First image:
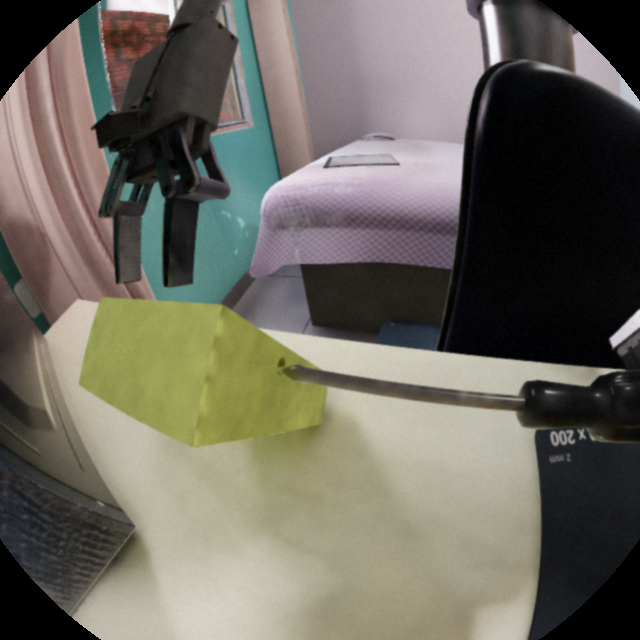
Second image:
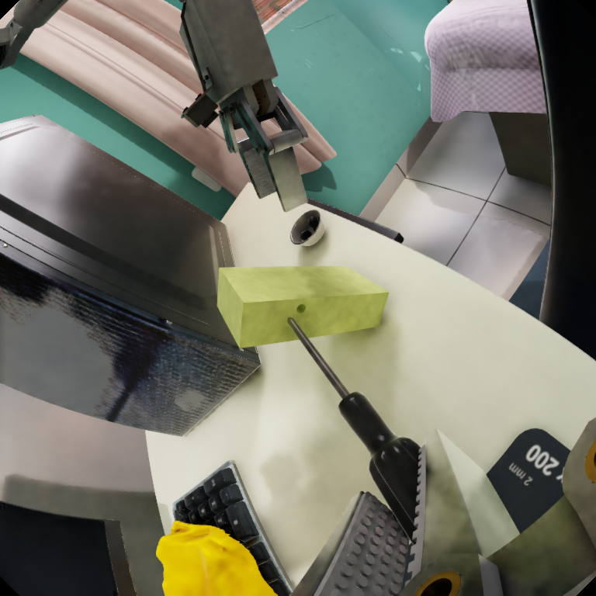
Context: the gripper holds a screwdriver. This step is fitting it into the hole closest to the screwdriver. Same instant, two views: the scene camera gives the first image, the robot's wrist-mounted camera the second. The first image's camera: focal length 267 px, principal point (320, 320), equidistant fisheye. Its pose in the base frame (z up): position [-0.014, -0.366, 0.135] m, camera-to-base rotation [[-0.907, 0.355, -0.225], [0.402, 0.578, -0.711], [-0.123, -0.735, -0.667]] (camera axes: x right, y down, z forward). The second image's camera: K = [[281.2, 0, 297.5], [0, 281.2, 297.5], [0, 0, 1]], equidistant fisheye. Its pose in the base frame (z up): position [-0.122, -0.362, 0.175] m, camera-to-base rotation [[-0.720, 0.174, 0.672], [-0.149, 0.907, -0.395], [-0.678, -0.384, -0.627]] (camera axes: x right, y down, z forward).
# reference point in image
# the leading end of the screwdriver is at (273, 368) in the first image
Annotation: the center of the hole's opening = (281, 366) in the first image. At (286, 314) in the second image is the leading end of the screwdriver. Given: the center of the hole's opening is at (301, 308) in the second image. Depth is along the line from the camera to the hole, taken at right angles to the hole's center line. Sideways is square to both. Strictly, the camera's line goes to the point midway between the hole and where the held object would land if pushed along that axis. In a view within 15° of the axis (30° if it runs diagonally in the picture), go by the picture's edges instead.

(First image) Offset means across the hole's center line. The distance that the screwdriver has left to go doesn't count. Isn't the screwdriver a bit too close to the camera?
Yes

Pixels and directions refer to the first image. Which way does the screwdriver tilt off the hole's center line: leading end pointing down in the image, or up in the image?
Up

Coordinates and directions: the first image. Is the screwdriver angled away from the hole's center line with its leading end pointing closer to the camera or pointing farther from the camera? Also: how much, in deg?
Farther, 4 degrees

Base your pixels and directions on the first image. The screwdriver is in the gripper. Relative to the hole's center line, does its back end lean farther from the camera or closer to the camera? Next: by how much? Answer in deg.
Closer, 4 degrees
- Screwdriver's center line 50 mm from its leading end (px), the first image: (470, 399)
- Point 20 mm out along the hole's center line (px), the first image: (346, 375)
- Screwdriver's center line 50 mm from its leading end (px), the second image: (331, 376)
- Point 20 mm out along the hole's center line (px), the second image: (320, 326)
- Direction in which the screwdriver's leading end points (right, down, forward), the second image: [-0.41, -0.47, 0.78]
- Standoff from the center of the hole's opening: 1.9 mm
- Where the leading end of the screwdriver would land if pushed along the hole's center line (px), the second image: (284, 313)
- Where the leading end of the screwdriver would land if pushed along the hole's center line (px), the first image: (266, 367)
